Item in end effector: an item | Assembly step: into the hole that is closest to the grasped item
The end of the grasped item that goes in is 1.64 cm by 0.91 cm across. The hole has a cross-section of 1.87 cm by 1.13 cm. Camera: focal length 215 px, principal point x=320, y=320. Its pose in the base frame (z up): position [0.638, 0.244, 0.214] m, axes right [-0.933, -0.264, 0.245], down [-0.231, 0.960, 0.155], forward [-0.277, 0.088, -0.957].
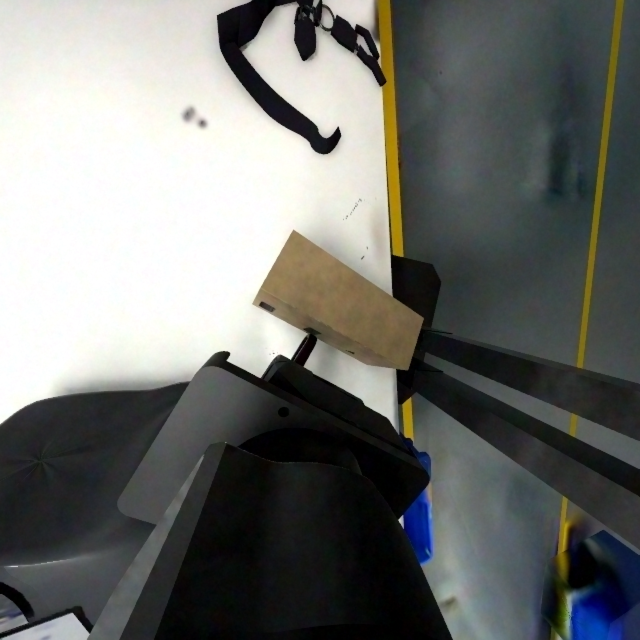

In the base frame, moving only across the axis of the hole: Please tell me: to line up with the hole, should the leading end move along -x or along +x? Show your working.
Move right ≈ -2.4 mm, along [-0.95, 0.16, 0.28]
Move to the far side ≈ -1.7 mm, along [-0.21, 0.35, -0.91]
x: -2.4 × -0.95 + -1.7 × -0.21 = 2.6 mm
Answer: +x
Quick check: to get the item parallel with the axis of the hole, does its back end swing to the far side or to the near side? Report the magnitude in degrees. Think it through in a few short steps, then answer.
If it were straight, the item would be seen about 78° from end-on
It's seen about 85° from end-on
Its back end leans 85 - 78 = 7° to the far side, so its leading end points to the near side
Answer: 7° to the near side
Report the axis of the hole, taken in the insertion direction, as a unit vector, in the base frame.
[-0.24, -0.92, -0.30]
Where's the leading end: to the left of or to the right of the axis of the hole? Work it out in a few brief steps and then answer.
Leading end at x=313, y=334, hole at x=311, y=331
Gap along the axis ≈ 1.9 mm
Pushed straight in, it lands at x=314, y=332
Its miss has a component of 2.8 px right
Scale that way ≈ 1.2 px/mm
Offset = 2.8 / 1.2 = 2.3 mm
Answer: right
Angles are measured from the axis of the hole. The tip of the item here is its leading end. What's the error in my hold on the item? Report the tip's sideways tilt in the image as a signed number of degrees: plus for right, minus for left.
6°
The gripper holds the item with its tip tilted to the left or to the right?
The tip is tilted to the right.
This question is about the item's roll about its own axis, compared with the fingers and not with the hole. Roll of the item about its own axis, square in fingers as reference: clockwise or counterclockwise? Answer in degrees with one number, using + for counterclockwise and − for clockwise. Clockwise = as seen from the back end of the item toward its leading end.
-1
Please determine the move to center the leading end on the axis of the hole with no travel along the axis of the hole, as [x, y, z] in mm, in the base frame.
[2.6, -1.0, 0.9]
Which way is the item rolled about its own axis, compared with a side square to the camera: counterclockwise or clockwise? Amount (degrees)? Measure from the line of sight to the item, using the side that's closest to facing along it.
16° clockwise
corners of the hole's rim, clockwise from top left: x=302, y=329, x=309, y=327, x=322, y=333, x=313, y=334
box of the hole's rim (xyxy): [302, 327, 322, 334]
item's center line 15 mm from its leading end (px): x=304, y=350
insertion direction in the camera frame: [0.40, -0.88, 0.27]
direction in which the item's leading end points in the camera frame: [0.50, -0.85, 0.16]
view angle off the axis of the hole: 78°
